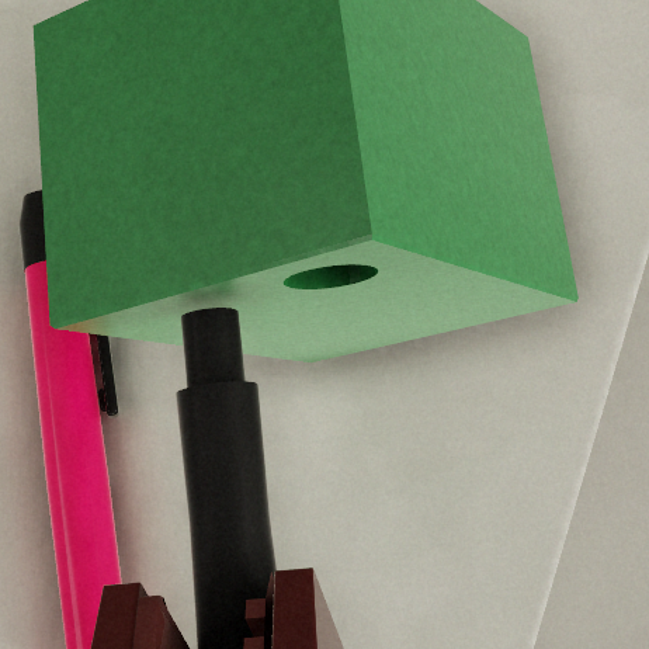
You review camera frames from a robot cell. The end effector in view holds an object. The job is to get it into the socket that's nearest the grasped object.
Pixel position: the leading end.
(209, 314)

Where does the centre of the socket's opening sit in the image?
(330, 277)

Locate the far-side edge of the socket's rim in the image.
(329, 288)

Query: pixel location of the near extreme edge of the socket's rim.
(332, 265)

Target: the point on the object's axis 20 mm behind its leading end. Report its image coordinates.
(226, 484)

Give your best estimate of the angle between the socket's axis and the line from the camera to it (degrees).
77°

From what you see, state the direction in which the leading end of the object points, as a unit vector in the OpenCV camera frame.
[-0.12, -0.94, 0.32]

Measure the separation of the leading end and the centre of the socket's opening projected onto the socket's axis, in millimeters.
2.1 mm

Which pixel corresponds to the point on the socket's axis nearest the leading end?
(333, 294)

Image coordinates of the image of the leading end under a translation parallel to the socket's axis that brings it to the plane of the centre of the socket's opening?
(208, 297)

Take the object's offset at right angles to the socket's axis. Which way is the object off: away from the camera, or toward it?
away

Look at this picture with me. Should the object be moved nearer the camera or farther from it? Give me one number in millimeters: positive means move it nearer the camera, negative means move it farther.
+3.4 mm

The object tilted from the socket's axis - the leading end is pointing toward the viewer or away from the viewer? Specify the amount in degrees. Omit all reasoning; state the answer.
away, 1°

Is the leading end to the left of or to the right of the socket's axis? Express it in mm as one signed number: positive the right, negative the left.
-14.9

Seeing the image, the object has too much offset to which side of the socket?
The left

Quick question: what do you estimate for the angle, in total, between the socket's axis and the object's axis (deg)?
1°
